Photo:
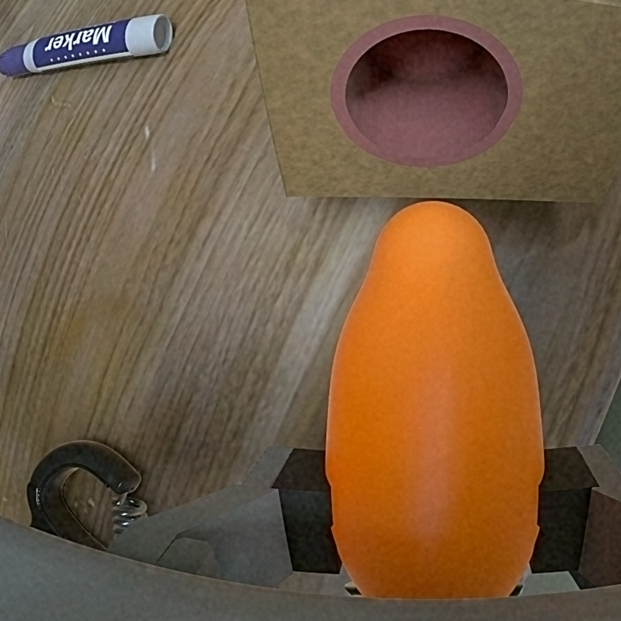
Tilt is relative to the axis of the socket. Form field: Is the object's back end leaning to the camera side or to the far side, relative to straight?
The back end leans 24° to the far side.
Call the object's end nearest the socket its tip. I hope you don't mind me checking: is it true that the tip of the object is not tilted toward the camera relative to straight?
No
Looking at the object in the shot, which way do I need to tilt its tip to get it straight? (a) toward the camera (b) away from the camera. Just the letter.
b
